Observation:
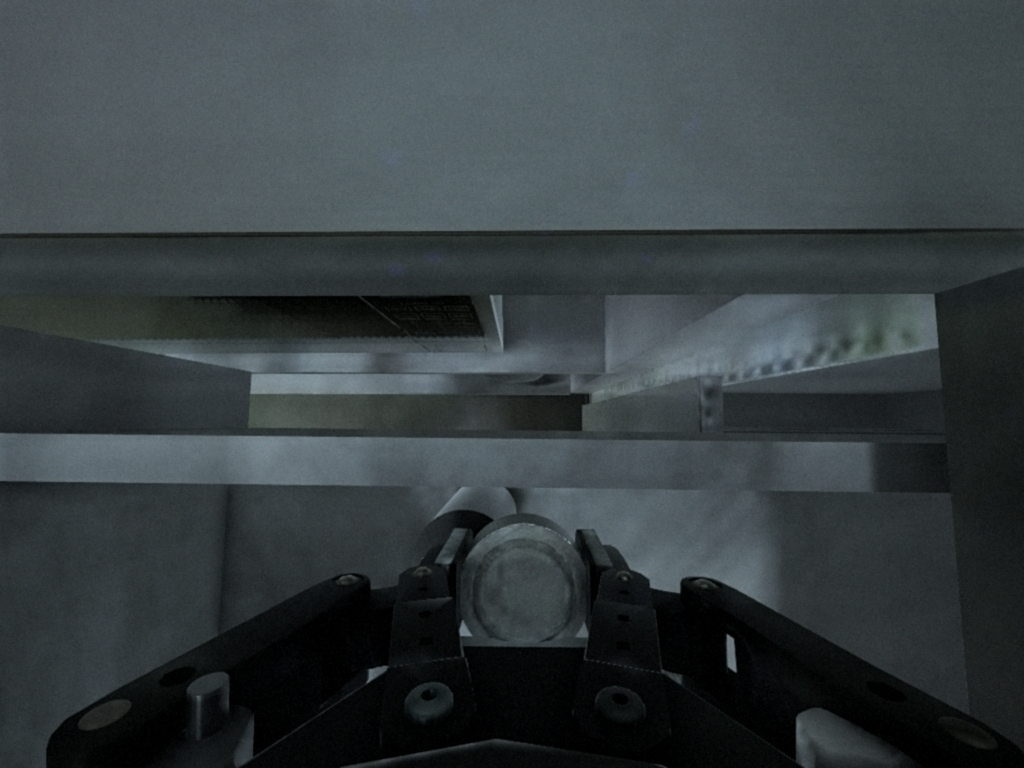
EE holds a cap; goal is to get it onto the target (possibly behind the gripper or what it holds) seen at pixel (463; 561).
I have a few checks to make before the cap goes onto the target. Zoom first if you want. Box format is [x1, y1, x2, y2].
[330, 380, 690, 740]
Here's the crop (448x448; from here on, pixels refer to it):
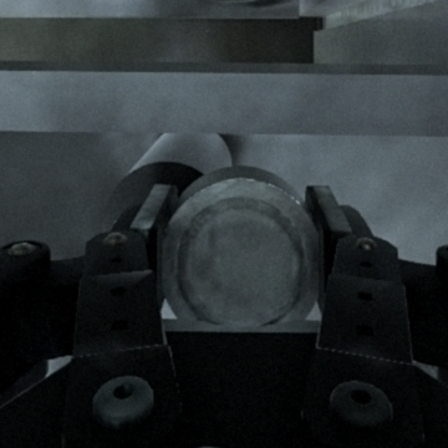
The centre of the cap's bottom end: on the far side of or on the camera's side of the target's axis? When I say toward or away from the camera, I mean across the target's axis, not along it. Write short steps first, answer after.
Leading end at (240, 242), target at (165, 226)
Gap along the axis ≈ 25.7 mm
Pushed straight on, it lands at (239, 212)
Its miss has a component of 28.6 px towards the camera
Scale that way ≈ 3.28 px/mm
Offset = 28.6 / 3.28 = 8.7 mm
Answer: camera's side
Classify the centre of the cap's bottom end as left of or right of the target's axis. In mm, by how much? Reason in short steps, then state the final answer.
Leading end at (240, 242), target at (165, 226)
Gap along the axis ≈ 25.7 mm
Pushed straight on, it lands at (239, 212)
Its miss has a component of 69.9 px right
Scale that way ≈ 3.18 px/mm
Offset = 69.9 / 3.18 = 22.0 mm
Answer: right, 22.0 mm
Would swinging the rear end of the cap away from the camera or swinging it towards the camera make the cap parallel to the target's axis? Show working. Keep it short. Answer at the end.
Leading end at (240, 242)
10 mm back along its center line: (241, 259)
If it were straight, that would be at (240, 257)
The difference has a component of 2.0 px away from the camera
At about 4.2 px/mm, that's 2.0 / 4.2 = 0.5 mm
Its rear end leans asin(0.5 / 10) = 3° that way, so its leading end points towards the camera
Answer: towards
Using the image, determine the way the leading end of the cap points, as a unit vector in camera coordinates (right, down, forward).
[0.01, 0.04, 1.00]
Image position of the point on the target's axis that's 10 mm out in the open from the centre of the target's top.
(161, 237)
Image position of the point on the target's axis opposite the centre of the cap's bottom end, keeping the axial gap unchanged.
(153, 258)
